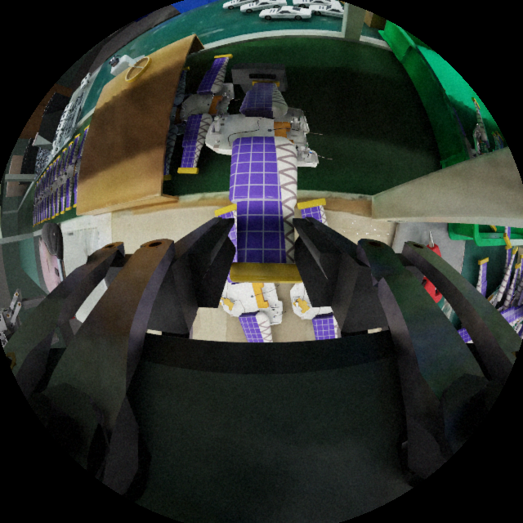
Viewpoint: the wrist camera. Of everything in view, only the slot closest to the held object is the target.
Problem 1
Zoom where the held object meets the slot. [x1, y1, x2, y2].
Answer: [220, 50, 320, 150]
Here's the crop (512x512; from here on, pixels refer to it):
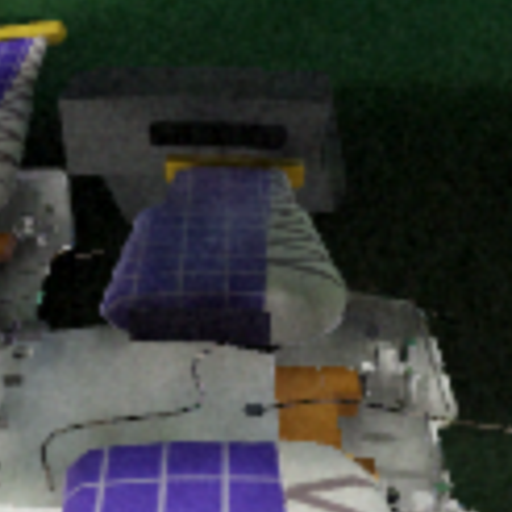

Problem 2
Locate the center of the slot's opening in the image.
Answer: [217, 134]

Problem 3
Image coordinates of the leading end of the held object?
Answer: [234, 165]

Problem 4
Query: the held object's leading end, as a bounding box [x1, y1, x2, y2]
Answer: [165, 151, 303, 180]

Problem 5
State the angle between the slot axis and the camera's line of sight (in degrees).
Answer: 23.5 degrees

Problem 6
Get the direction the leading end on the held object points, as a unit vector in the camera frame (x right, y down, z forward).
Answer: [0.01, -0.95, 0.31]

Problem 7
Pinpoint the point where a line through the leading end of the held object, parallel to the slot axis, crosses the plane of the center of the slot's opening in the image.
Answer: [236, 150]

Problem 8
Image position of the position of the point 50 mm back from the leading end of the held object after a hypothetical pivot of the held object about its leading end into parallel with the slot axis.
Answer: [222, 235]

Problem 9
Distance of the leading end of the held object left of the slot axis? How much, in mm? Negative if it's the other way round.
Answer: -6.7

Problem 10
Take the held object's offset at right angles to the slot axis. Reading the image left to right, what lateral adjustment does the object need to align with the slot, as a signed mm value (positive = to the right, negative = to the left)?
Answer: -6.7 mm

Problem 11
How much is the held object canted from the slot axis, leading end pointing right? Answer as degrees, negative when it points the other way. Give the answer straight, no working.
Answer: -2.7

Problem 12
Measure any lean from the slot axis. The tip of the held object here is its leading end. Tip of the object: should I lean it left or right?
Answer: Right.

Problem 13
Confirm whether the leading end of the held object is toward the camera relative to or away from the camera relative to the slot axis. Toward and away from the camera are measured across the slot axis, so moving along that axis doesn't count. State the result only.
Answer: away

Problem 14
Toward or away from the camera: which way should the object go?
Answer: Toward the camera

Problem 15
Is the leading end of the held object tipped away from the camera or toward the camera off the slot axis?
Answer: away

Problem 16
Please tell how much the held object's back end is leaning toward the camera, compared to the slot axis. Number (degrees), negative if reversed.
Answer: +8.1
